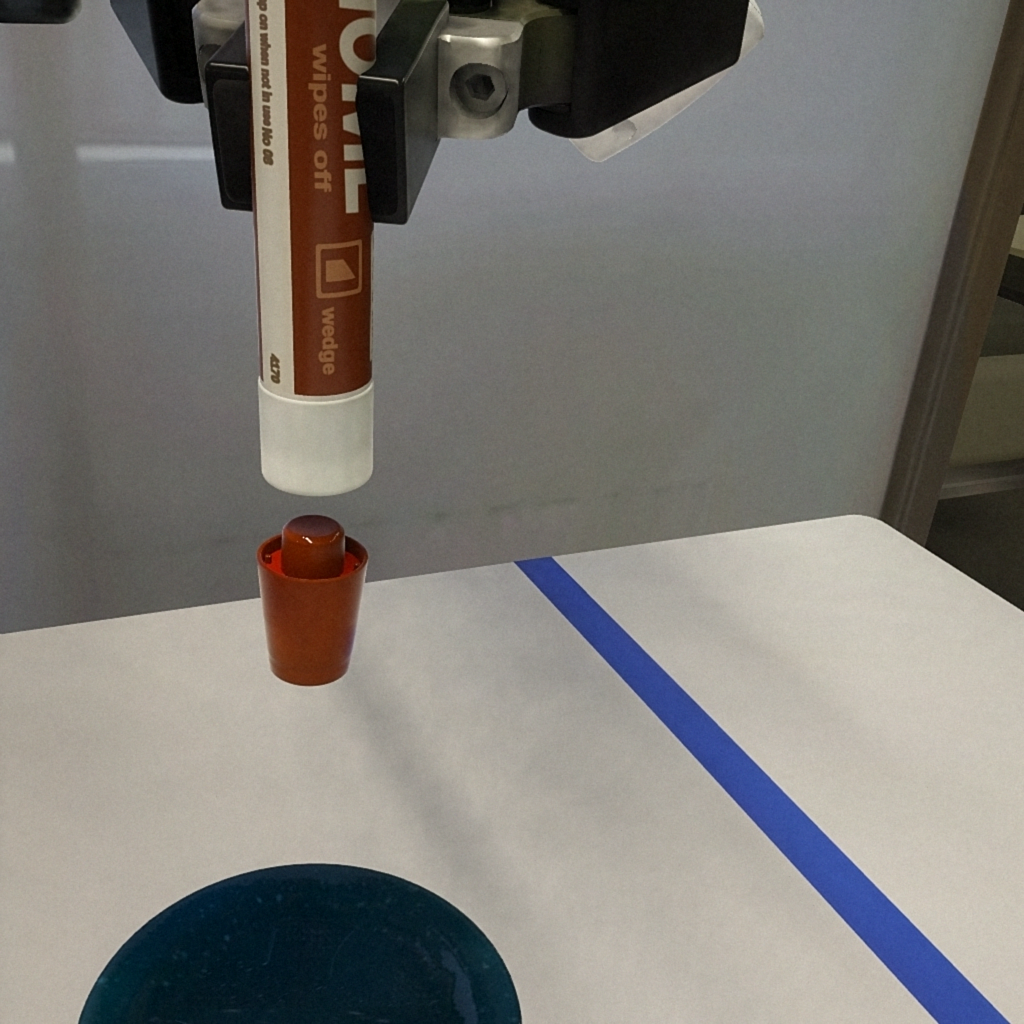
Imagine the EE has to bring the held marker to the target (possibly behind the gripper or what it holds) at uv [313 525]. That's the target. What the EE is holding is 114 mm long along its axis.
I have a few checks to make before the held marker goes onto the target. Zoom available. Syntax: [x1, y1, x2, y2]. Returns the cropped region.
[110, 210, 450, 550]
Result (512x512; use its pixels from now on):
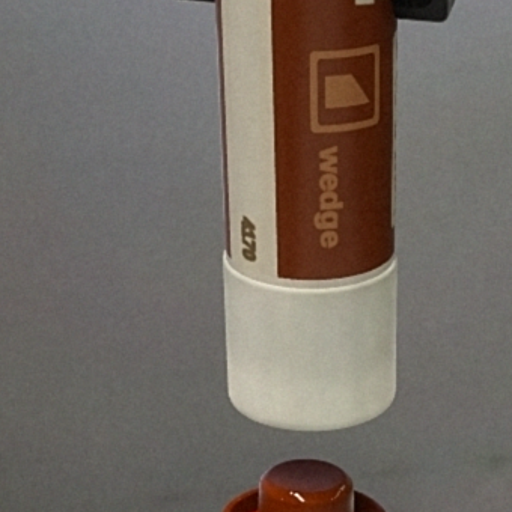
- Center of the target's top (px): [306, 475]
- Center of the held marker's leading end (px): [312, 392]
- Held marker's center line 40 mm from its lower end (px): [307, 34]
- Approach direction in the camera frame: [-0.10, 0.90, 0.43]
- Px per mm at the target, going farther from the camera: 4.0
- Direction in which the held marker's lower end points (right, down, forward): [-0.07, 0.87, 0.49]
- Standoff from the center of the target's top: 10.2 mm
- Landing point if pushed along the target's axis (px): [310, 475]
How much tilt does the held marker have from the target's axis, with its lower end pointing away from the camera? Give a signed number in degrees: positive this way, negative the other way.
3
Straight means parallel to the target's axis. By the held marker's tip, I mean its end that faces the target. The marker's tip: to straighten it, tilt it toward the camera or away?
Toward, by 3°.
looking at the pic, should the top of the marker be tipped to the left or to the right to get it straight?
right
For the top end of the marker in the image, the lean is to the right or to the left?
left
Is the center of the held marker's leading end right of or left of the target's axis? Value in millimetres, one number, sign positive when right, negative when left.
0.4
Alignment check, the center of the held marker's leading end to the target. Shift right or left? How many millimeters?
Left, 0.4 mm
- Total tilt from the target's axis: 4°
